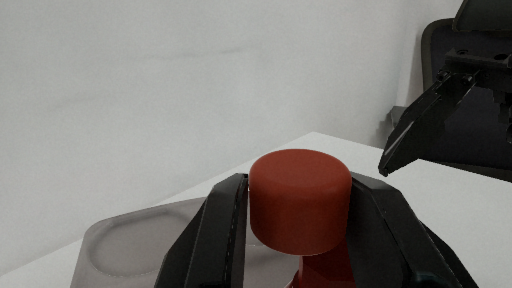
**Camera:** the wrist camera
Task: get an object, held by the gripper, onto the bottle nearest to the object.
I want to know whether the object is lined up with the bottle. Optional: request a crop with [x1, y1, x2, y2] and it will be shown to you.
[220, 28, 480, 288]
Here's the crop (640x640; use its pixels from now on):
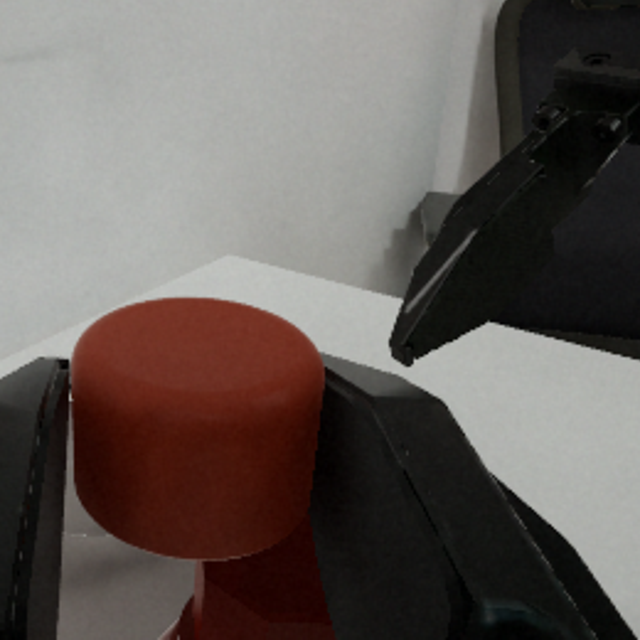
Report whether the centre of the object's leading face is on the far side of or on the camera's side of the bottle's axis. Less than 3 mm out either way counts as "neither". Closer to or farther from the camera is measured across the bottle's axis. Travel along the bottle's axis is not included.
neither
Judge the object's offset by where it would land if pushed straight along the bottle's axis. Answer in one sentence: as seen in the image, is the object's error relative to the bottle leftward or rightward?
Its error is leftward.
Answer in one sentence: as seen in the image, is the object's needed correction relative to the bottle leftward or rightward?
Its needed correction is rightward.
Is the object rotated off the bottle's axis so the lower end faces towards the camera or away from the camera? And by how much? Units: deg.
Away, 1 degree
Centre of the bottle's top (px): [291, 552]
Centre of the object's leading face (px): [190, 478]
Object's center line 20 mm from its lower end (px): [196, 342]
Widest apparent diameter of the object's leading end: 237 px
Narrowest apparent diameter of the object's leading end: 146 px
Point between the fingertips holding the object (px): [185, 368]
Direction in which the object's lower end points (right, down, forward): [0.02, 0.92, 0.40]
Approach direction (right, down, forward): [0.00, 0.93, 0.38]
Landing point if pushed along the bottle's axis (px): [187, 533]
